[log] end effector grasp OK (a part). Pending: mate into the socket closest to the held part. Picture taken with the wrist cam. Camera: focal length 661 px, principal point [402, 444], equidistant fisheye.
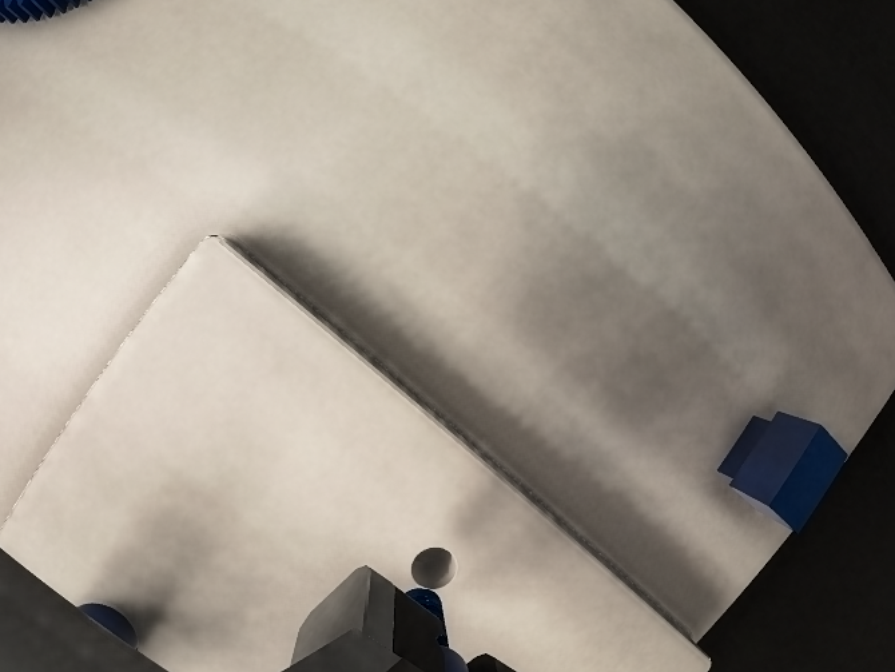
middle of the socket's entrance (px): [434, 568]
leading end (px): [419, 604]
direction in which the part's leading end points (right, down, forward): [-0.04, -0.34, 0.94]
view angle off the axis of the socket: 25°

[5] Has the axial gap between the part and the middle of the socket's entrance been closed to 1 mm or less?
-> no
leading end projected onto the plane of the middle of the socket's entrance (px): [412, 578]
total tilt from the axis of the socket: 8°
